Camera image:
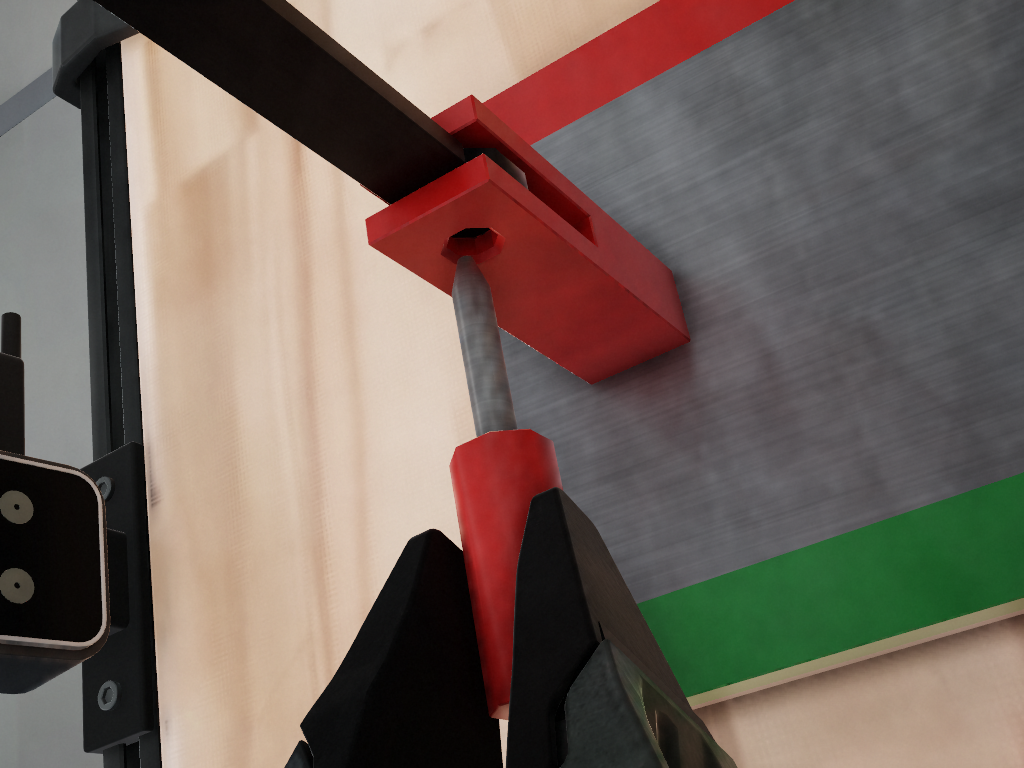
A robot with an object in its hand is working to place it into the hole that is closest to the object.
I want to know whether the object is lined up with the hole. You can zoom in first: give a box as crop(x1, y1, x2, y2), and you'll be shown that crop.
crop(330, 230, 560, 460)
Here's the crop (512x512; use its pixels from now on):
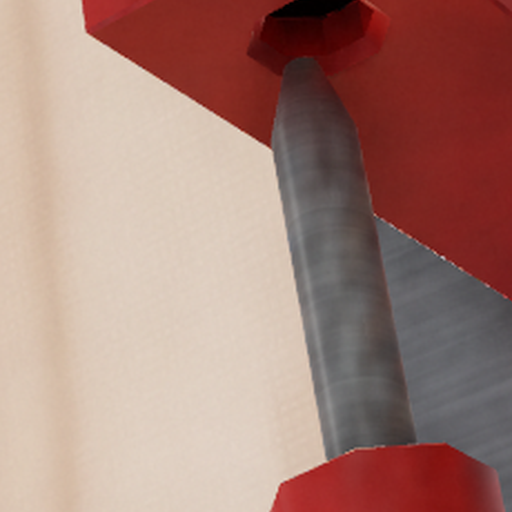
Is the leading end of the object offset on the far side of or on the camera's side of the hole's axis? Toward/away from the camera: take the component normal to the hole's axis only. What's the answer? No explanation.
far side
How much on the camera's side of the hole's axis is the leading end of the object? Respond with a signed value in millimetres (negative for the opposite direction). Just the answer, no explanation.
-2.3
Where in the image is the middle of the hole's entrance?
(318, 35)
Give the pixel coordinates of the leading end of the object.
(301, 64)
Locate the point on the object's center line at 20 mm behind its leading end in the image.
(347, 315)
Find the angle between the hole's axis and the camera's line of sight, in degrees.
56
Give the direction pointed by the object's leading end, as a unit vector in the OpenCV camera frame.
[-0.17, -0.87, 0.46]
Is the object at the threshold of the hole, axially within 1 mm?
yes
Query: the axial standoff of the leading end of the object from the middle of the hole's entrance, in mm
0.6
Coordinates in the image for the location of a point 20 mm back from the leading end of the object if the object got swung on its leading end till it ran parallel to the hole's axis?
(346, 317)
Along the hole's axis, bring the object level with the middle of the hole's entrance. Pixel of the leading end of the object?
(299, 57)
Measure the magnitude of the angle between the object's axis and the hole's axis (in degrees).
1
